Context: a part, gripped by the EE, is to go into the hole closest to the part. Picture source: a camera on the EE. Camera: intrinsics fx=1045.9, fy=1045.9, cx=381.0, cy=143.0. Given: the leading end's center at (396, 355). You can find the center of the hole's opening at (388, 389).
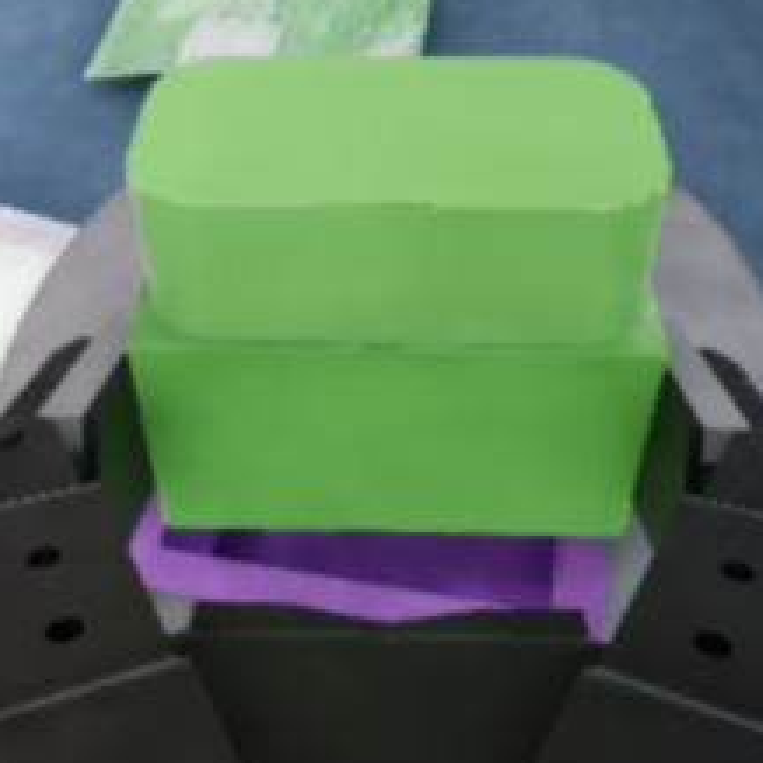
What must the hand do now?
Tilt the part's rear end 5.0° left and 14.8° toward the camera, pivoting on its leading end. Twist it 8.9° clockwise, as seen from its rear end. Shift the part 2.2 mm left and 4.0 mm away from the camera. Then push it straight in.
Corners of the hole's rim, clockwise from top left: (254, 214), (586, 252), (561, 615), (157, 548)
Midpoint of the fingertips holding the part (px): (393, 375)
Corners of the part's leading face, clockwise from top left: (229, 220), (570, 225), (623, 537), (164, 527)
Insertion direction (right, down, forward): [0.06, 0.60, 0.80]
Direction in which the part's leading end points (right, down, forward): [0.00, 0.79, 0.61]
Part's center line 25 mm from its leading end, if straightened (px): (387, 278)
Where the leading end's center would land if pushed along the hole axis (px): (402, 408)
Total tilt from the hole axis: 15.6°
